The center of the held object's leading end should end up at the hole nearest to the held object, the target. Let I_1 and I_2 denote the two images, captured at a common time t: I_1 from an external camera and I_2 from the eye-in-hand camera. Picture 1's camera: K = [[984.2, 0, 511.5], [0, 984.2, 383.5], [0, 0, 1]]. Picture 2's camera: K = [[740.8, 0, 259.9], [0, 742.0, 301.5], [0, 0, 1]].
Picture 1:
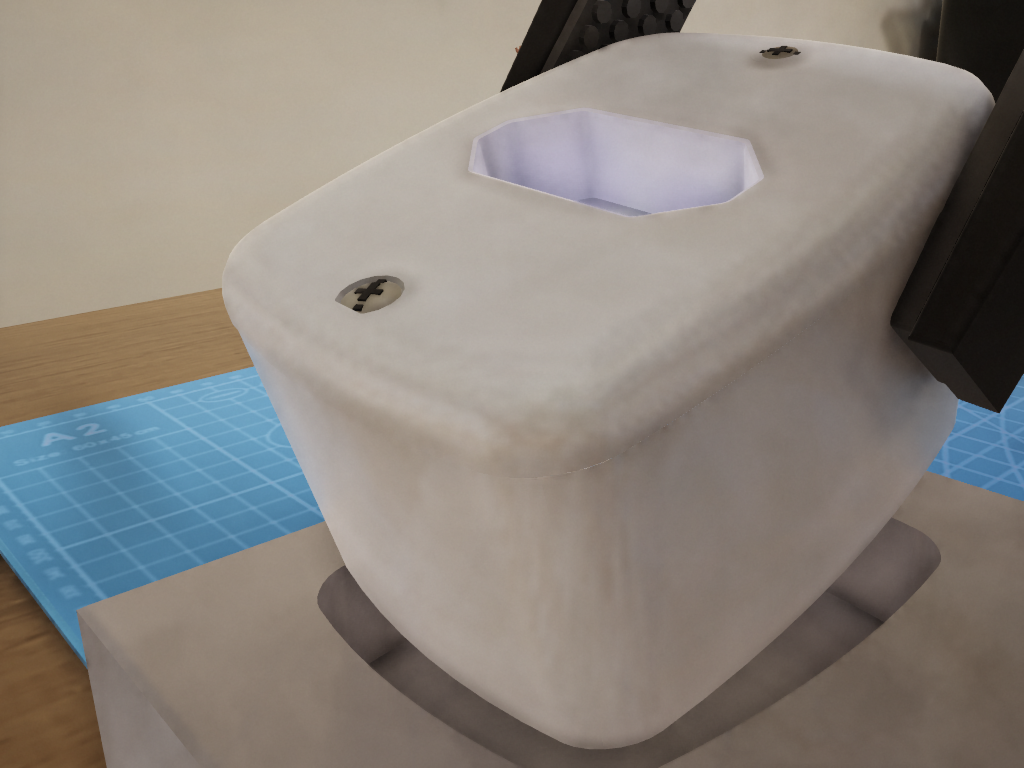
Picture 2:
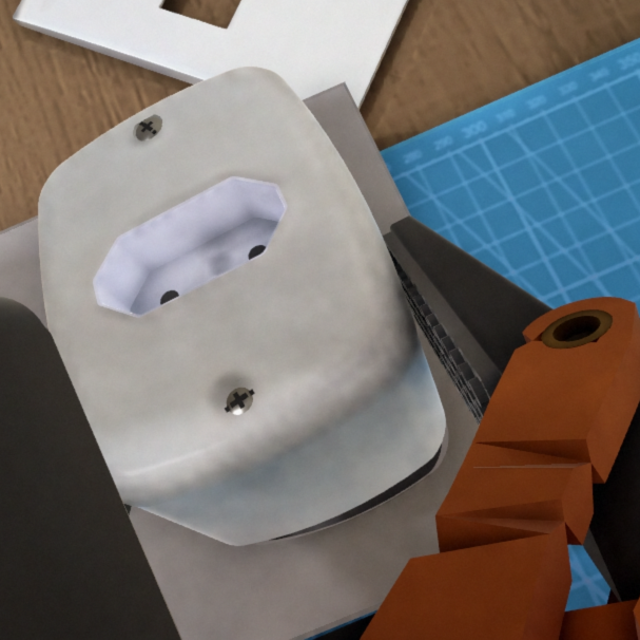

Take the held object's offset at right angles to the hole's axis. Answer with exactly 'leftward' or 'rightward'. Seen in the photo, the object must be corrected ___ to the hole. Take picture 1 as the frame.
leftward
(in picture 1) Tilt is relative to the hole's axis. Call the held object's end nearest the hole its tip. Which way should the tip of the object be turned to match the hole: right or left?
Left
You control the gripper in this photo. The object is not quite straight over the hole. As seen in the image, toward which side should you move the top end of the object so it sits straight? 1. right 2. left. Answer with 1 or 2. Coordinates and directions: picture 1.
1
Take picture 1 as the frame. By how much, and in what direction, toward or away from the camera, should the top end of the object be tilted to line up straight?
18° away from the camera
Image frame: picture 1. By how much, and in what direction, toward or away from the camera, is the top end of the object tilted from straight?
18° toward the camera
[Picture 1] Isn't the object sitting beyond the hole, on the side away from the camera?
Yes
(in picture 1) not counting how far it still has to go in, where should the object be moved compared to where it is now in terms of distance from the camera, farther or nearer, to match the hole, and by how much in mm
nearer, 0.7 mm
